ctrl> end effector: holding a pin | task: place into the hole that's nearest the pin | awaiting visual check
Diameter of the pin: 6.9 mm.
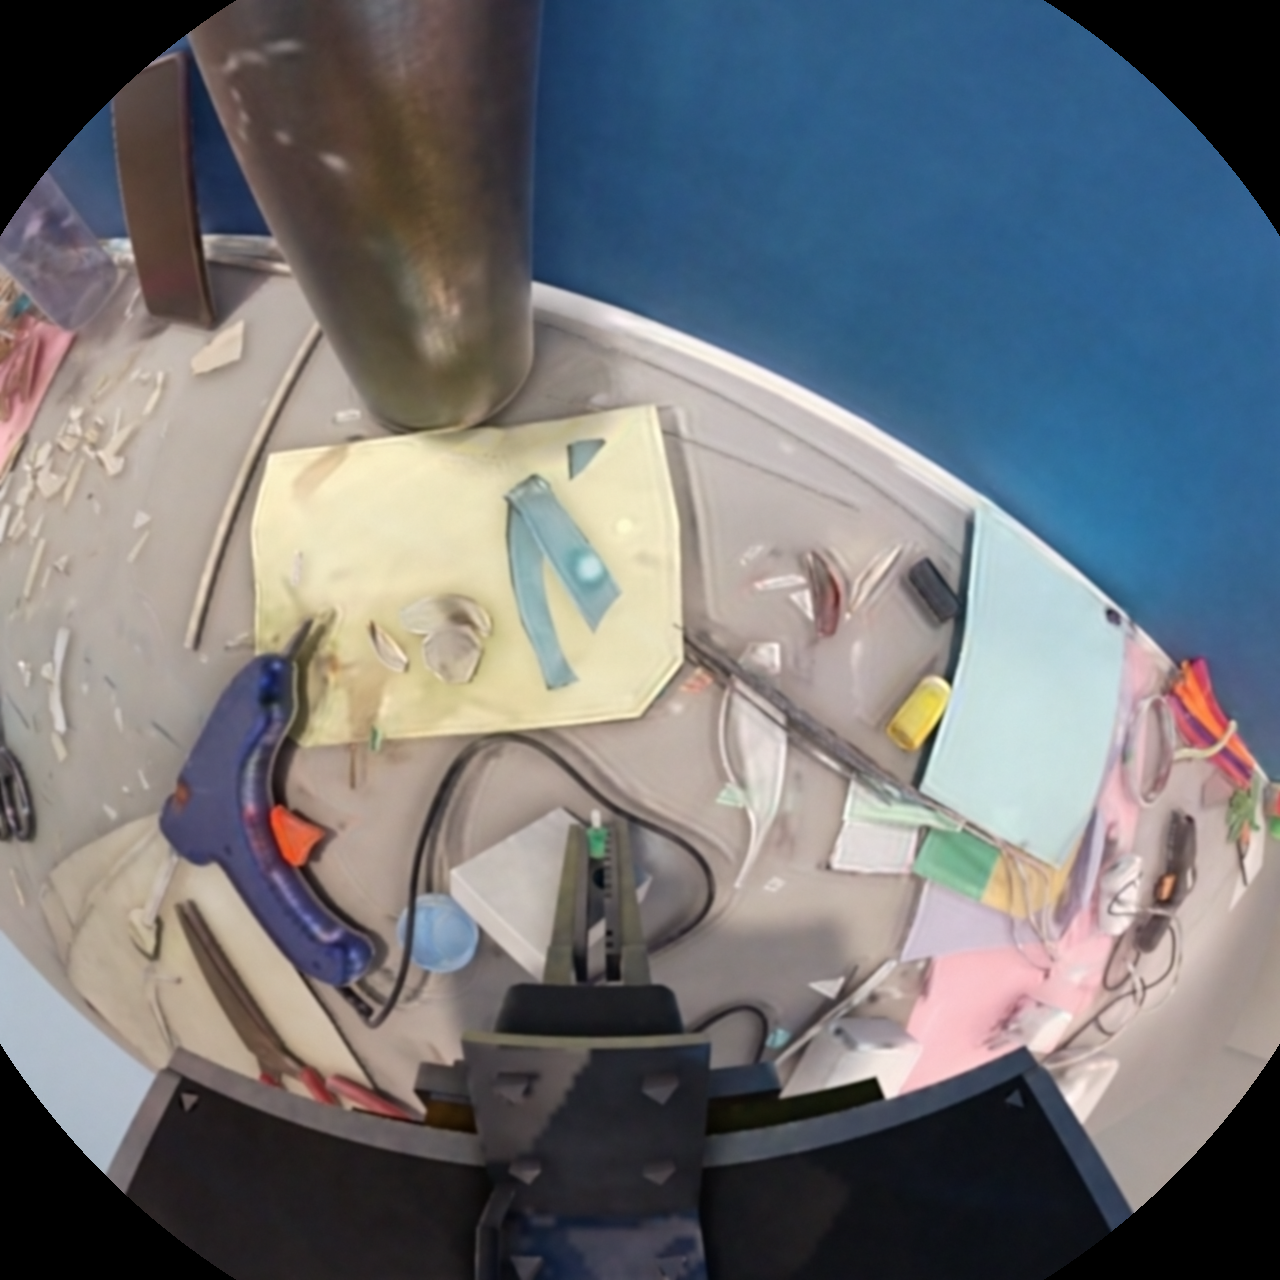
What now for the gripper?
Tilt the pin's rear end 16 degrees right and 7 degrees towards the camera, pivoting on its leading end. Shift the pin 5 mm right and 1 mm towards the camera. Then guide it straight in.
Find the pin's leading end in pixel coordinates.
(598, 852)
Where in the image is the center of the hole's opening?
(607, 879)
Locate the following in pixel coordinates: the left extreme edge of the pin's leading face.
(588, 851)
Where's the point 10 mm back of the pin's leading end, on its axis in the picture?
(596, 828)
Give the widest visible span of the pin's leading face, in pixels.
21
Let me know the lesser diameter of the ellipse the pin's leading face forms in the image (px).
13
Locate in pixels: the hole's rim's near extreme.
(604, 888)
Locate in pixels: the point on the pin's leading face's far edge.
(601, 846)
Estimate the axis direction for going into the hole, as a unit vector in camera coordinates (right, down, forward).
[-0.23, 0.88, 0.41]
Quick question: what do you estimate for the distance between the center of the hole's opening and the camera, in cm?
18.1 cm
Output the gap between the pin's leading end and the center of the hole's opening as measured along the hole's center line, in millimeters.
11
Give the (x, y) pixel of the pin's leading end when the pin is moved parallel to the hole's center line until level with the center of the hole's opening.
(593, 872)
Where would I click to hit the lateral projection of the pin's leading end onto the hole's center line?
(613, 859)
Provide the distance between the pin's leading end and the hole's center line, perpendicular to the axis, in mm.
5
